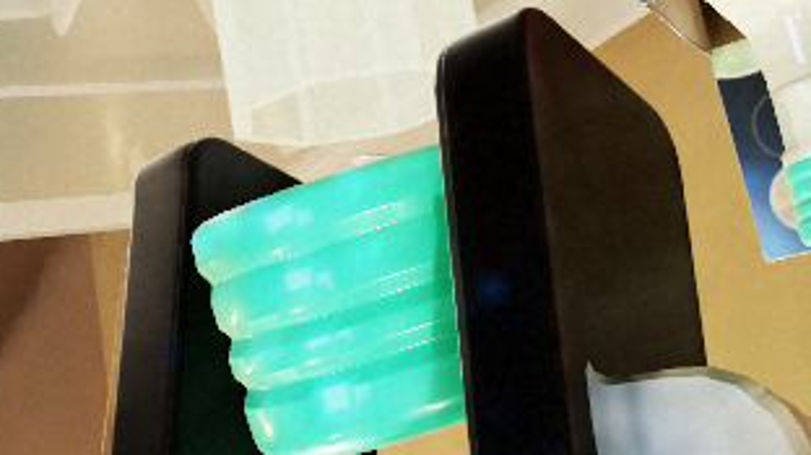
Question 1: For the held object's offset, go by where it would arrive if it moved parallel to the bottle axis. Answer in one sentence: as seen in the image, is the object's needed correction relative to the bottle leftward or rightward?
Its needed correction is rightward.
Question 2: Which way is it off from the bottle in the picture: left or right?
Left
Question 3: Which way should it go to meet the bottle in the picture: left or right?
Right
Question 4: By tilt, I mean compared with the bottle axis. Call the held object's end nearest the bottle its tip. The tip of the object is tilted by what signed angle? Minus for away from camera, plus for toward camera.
+9°
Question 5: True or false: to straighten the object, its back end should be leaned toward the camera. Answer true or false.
true
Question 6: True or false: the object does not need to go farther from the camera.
False
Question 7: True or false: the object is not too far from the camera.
True
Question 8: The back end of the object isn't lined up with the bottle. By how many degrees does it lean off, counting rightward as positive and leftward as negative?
+7°
